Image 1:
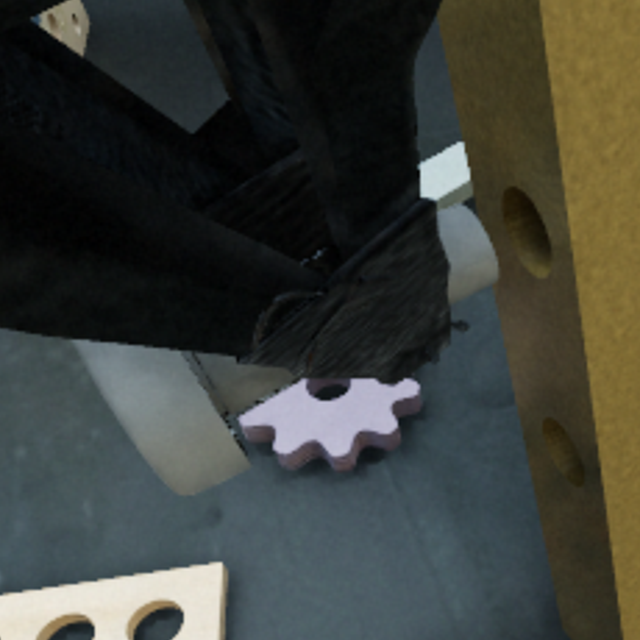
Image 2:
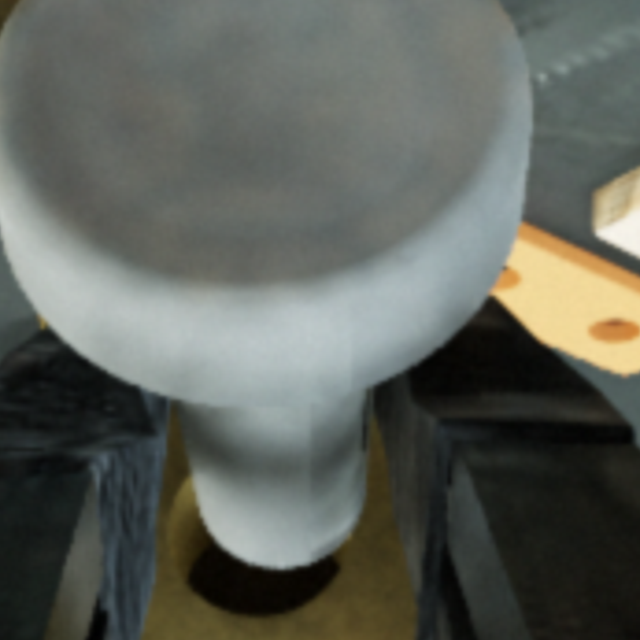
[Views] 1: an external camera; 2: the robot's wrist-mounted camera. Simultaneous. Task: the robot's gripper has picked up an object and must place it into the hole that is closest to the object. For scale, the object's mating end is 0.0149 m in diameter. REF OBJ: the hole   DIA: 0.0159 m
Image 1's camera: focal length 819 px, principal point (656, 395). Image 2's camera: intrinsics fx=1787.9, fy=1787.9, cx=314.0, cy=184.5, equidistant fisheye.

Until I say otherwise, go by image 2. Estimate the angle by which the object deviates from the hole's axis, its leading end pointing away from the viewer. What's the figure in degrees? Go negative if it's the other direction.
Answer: -4
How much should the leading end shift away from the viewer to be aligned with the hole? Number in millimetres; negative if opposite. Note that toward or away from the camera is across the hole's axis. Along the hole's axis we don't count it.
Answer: -0.2
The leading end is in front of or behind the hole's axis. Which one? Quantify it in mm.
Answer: 0.2 mm behind
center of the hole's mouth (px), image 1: (526, 233)
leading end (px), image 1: (477, 243)
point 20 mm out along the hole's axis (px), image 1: (416, 273)
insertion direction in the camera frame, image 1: [0.79, -0.41, 0.45]
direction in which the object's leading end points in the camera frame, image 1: [0.79, -0.46, 0.40]
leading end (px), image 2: (281, 493)
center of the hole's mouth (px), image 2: (258, 529)
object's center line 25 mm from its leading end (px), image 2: (270, 344)
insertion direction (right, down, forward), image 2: [0.00, 0.51, 0.86]
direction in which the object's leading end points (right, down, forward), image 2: [0.01, 0.57, 0.82]
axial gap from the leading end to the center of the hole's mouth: 8.0 mm
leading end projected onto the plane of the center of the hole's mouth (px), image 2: (283, 525)
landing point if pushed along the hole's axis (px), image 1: (519, 228)
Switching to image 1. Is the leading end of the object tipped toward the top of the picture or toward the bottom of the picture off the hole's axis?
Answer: up
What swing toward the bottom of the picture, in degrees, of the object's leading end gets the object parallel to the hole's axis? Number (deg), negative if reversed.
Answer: 3
